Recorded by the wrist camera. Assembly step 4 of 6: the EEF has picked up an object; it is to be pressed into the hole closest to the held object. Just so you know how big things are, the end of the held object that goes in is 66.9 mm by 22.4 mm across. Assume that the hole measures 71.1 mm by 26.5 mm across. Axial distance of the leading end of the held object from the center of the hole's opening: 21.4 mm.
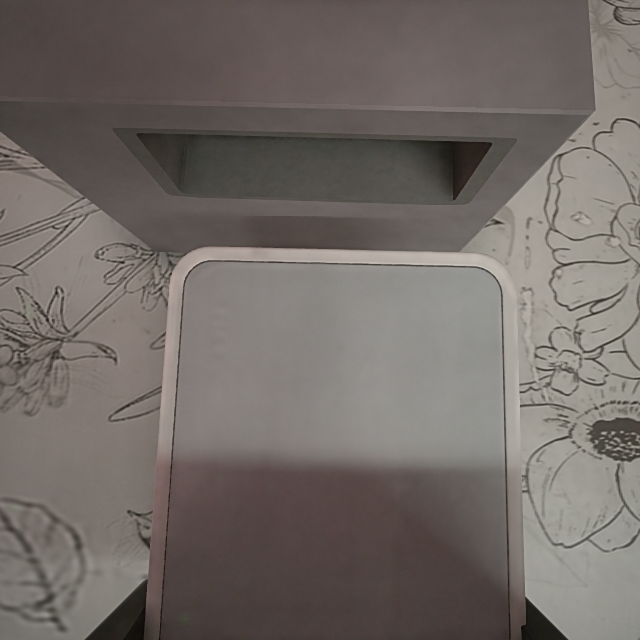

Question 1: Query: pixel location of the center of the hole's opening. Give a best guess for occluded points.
(314, 172)
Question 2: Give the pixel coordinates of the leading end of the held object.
(340, 263)
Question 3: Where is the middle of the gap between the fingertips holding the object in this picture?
(331, 605)
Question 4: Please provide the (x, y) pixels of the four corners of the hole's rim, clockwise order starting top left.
(134, 132), (493, 142), (453, 202), (182, 194)
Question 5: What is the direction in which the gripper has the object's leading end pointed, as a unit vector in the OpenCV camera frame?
[0.03, -0.99, 0.12]
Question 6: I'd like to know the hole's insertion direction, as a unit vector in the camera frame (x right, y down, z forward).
[0.05, -0.99, 0.16]
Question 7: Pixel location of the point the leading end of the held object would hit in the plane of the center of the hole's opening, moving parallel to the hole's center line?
(344, 172)
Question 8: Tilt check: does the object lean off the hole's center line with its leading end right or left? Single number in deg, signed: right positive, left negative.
-1
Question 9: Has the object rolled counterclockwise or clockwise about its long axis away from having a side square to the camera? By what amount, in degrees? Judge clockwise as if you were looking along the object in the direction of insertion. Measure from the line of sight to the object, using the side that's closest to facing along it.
clockwise, 2 degrees
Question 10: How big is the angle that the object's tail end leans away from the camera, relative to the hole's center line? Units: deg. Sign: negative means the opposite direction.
2
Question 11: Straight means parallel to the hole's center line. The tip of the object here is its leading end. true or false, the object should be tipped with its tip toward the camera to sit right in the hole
false
